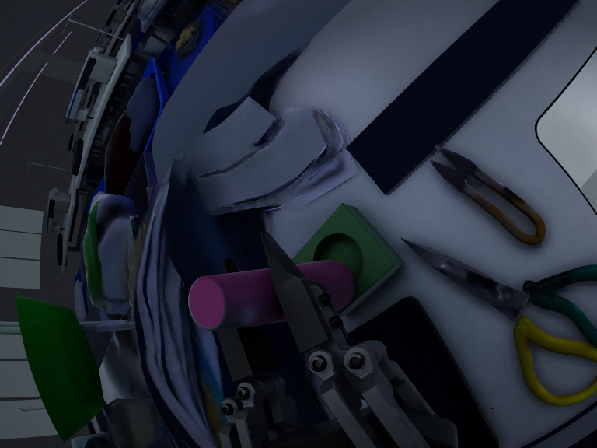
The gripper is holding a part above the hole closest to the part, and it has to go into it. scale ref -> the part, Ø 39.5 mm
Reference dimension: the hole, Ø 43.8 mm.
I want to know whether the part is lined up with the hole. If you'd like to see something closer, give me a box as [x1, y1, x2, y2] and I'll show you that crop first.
[120, 160, 390, 430]
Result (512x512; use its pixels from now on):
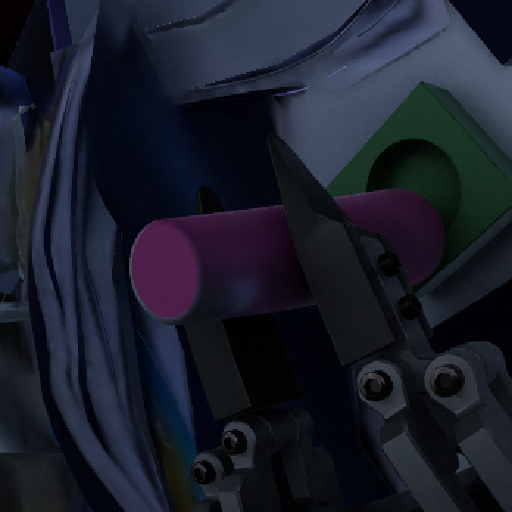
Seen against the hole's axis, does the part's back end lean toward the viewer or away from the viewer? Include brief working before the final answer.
If it were straight, the part would be seen about 31° from end-on
It's seen about 19° from end-on
Its back end leans 31 - 19 = 12° toward the viewer, so its leading end points away from the viewer
So: toward
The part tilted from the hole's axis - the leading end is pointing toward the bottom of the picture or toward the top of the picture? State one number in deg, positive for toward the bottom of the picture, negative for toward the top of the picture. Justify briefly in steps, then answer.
Leading end at (396, 238)
50 mm back along its center line: (344, 248)
If it were straight, that would be at (315, 252)
The difference has a component of 2.5 px toward the top of the picture
At about 3.21 px/mm, that's 2.5 / 3.21 = 0.8 mm
Its back end leans asin(0.8 / 50) = 1° that way, so its leading end points toward the bottom of the picture
So: 1
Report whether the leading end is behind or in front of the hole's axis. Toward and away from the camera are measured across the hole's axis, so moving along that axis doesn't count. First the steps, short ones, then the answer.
Leading end at (396, 238), hole at (411, 192)
Gap along the axis ≈ 8.5 mm
Pushed straight in, it lands at (406, 236)
Its miss has a component of 9.3 px away from the viewer
Scale that way ≈ 2.15 px/mm
Offset = 9.3 / 2.15 = 4.3 mm
So: behind
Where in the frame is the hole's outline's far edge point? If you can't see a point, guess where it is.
(366, 198)
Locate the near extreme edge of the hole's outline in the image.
(460, 184)
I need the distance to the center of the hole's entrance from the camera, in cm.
21.0 cm
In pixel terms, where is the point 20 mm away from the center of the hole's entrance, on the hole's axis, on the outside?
(385, 193)
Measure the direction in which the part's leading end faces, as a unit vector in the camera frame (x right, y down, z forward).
[0.42, 0.15, 0.89]
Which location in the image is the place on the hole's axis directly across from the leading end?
(400, 192)
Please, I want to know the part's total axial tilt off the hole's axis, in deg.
12°
